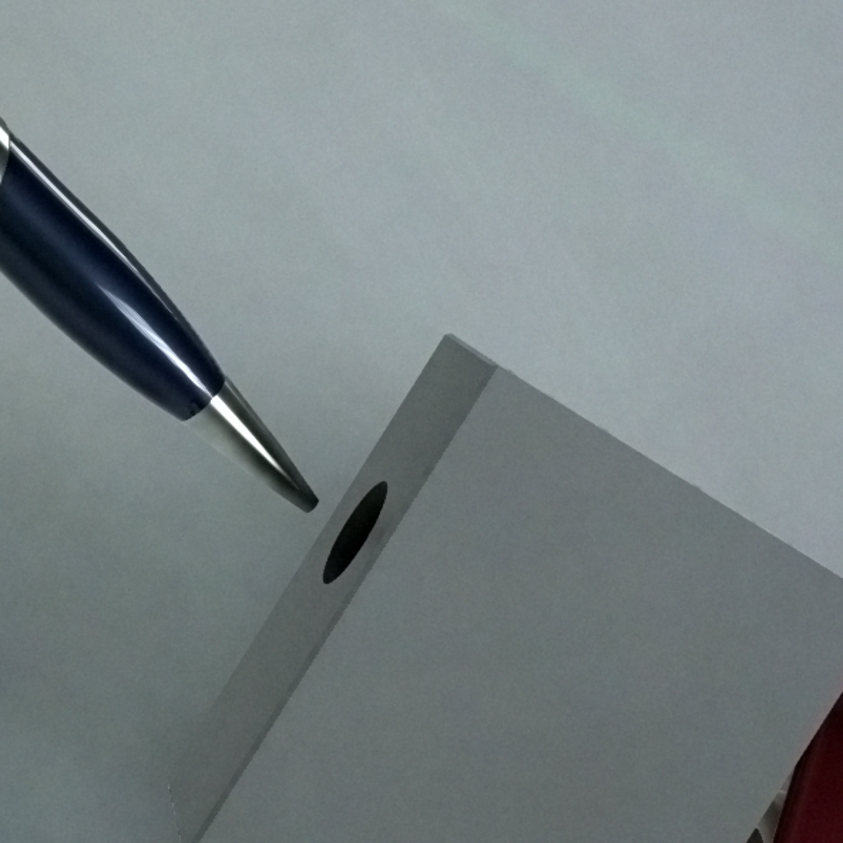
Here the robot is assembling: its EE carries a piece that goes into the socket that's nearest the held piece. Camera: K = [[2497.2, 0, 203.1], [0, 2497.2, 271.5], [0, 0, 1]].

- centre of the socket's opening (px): (355, 532)
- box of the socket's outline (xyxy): [322, 481, 387, 583]
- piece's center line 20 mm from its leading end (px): (173, 368)
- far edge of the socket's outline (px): (343, 525)
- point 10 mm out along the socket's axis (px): (266, 478)
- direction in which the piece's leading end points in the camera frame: [0.68, 0.68, 0.28]
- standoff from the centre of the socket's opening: 3.6 mm
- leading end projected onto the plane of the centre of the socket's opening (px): (343, 524)
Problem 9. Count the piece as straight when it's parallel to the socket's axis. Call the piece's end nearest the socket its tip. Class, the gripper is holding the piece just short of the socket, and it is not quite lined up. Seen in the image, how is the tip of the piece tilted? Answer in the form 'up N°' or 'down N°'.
down 12.5°
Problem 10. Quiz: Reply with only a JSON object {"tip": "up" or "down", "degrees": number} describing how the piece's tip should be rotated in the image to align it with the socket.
{"tip": "up", "degrees": 12.5}
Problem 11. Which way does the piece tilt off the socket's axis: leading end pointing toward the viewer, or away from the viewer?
away
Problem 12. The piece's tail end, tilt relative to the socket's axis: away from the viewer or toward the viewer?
toward
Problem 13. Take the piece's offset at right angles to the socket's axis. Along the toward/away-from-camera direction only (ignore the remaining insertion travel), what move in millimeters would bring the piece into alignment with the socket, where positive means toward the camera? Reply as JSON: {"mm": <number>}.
{"mm": 6.2}
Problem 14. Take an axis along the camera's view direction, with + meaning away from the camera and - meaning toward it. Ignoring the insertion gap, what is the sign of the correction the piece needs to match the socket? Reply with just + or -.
-
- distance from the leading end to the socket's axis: 6.2 mm
